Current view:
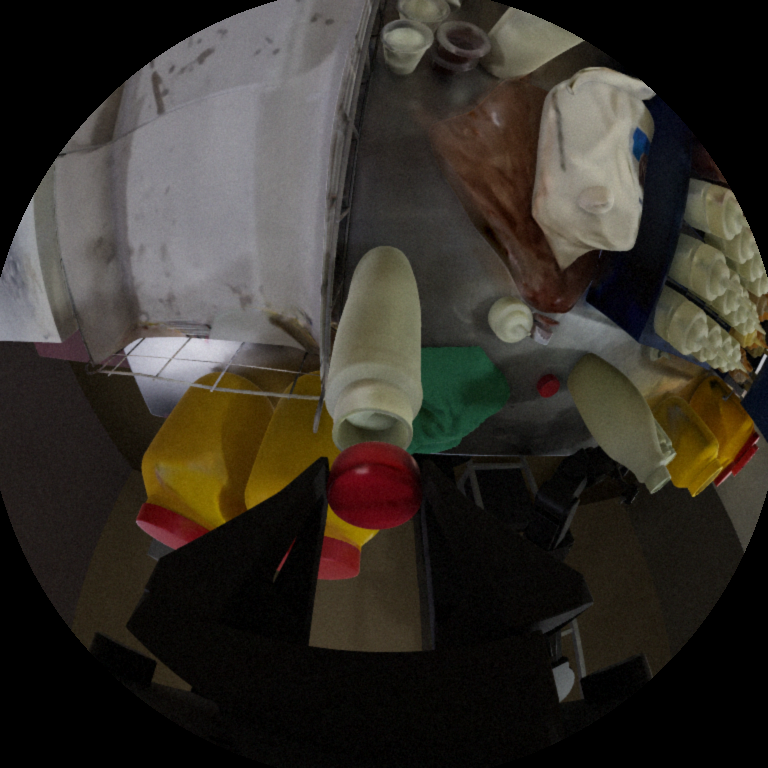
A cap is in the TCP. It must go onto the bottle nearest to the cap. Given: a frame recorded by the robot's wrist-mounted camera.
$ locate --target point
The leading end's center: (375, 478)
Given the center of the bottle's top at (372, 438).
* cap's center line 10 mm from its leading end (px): (374, 494)
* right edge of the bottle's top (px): (413, 438)
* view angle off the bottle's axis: 49 deg
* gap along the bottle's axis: 9 mm
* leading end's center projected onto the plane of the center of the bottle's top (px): (375, 461)
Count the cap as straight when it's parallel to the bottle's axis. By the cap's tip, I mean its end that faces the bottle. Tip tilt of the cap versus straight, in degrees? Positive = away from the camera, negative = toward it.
+17°
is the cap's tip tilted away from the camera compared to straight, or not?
yes
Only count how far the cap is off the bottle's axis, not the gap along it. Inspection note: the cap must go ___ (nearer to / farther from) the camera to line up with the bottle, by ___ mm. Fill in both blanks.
Nearer to, 16 mm
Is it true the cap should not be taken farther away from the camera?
Yes
